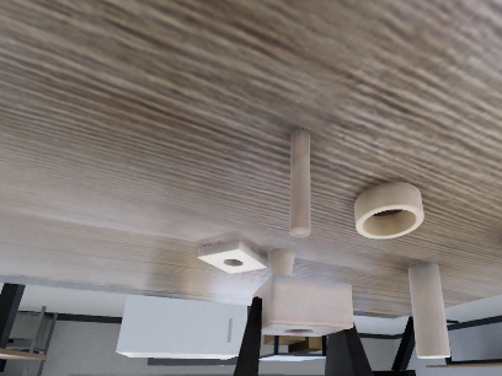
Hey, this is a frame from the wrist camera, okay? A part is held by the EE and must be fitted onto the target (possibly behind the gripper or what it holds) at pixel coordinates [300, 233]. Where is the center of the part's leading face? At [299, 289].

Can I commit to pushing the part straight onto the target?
Yes. It's lined up and straight, so slide it straight on.
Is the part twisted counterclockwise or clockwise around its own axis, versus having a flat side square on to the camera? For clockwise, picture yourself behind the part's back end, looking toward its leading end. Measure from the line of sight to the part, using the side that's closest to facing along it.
clockwise
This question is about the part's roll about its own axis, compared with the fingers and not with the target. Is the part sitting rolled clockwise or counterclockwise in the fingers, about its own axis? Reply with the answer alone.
clockwise
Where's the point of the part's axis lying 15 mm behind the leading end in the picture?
[299, 329]
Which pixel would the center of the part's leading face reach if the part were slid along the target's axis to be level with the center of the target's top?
[299, 232]
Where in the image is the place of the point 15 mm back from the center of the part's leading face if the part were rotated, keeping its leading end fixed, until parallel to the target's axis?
[299, 329]
